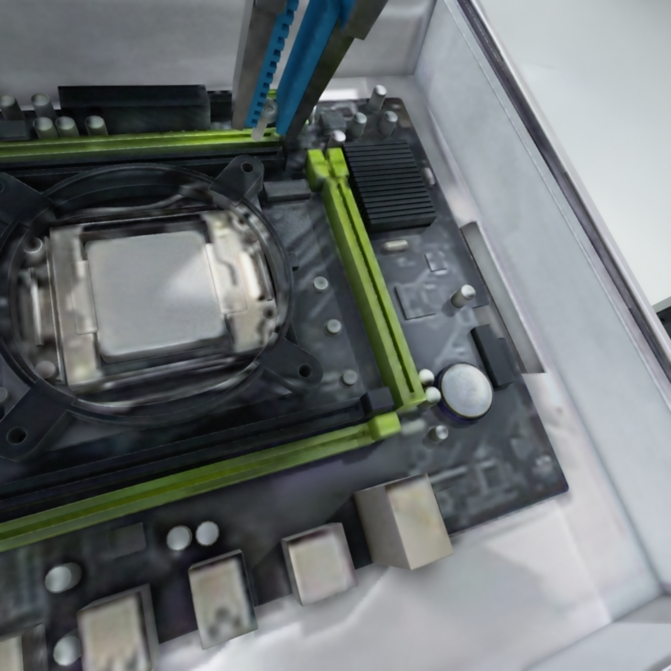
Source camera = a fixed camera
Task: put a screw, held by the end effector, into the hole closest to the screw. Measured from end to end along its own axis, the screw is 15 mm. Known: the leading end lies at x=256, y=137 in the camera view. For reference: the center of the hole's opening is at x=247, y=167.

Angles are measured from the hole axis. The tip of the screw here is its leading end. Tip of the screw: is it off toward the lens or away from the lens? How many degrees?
Away from the lens, 5°

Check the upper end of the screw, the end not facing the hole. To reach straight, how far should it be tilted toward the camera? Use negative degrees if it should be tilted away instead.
-5°

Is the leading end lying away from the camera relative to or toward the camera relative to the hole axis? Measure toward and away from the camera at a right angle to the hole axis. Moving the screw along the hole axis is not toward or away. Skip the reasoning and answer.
Away

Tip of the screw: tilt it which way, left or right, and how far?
8° to the right

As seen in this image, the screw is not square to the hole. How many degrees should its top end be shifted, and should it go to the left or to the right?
8 degrees, to the left
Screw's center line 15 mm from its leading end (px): x=266, y=106
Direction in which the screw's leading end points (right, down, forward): [-0.36, 0.27, 0.89]
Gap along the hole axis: 12.7 mm
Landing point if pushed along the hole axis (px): x=253, y=163
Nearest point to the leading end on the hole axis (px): x=249, y=141
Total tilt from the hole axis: 9°
